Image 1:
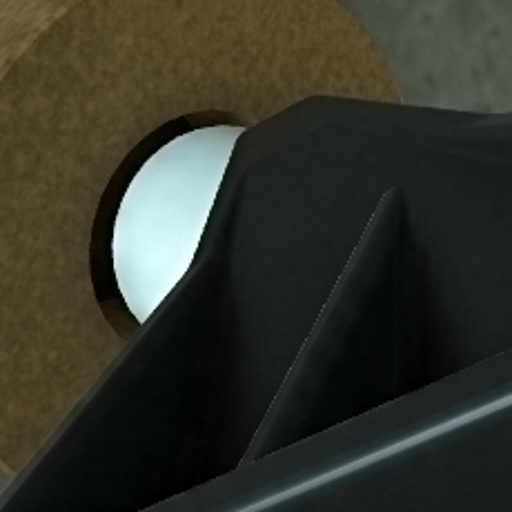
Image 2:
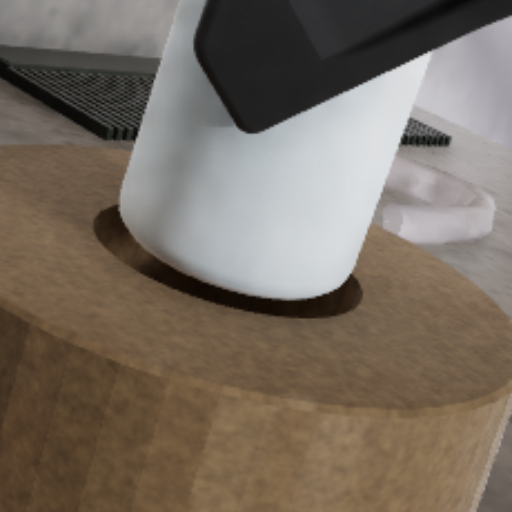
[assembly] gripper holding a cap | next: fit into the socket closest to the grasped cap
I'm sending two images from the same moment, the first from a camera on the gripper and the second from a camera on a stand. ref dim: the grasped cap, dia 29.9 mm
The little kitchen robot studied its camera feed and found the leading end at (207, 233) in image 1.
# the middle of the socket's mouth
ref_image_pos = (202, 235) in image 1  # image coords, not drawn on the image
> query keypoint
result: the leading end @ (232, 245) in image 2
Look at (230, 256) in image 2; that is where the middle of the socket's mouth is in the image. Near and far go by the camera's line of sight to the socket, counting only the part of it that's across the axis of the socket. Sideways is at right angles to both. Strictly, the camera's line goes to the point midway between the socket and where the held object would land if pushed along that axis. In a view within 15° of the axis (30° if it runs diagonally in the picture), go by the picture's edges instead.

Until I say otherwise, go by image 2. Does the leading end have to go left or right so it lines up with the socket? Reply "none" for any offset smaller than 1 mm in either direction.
none

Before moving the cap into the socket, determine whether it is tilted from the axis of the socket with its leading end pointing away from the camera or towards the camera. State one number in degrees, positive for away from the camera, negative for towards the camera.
4

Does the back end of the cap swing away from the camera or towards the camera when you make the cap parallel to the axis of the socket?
away

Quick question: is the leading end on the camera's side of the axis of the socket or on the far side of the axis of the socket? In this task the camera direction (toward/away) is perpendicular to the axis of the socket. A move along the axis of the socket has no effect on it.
camera's side

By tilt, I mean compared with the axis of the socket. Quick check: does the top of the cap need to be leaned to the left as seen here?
Yes.

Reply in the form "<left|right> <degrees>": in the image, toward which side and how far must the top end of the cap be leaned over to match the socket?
left 2
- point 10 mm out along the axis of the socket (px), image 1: (243, 254)
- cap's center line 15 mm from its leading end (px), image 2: (269, 135)
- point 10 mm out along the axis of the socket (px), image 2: (252, 181)
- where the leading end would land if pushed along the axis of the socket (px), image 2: (228, 257)
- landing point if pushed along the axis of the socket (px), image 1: (200, 230)

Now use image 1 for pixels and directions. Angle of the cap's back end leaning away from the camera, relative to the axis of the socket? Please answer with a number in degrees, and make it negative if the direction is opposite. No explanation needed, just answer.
-4

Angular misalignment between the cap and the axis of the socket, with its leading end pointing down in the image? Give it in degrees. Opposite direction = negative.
1
